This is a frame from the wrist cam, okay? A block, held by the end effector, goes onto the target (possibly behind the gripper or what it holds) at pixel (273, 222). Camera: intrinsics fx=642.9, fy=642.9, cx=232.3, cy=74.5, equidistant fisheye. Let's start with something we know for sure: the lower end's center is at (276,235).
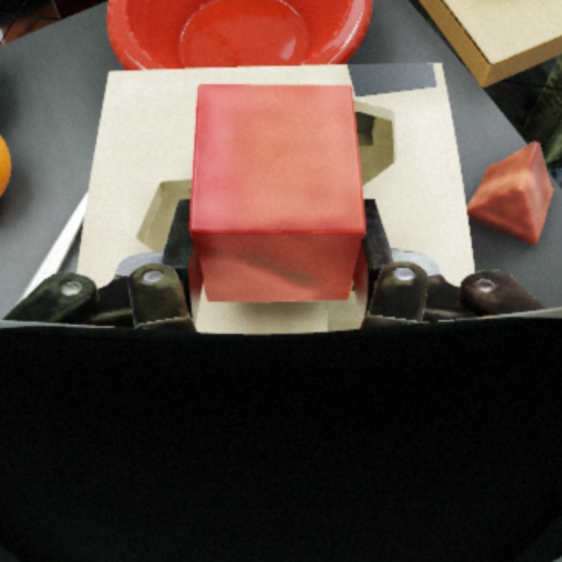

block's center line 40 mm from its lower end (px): (271,178)
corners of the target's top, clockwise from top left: (108,70), (442,60), (489,407), (57,406)
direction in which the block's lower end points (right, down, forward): [0.09, 0.61, 0.79]
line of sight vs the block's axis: 23 degrees
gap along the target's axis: 14.6 mm
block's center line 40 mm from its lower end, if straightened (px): (271,181)
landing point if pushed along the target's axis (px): (278,250)

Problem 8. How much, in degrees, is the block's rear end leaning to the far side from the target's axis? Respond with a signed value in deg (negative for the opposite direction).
+1

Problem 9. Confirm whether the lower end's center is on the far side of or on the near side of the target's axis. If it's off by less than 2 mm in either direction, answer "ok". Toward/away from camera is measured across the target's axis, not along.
near side

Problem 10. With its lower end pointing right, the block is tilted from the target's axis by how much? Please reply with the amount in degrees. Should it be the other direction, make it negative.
0
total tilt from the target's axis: 1 degree
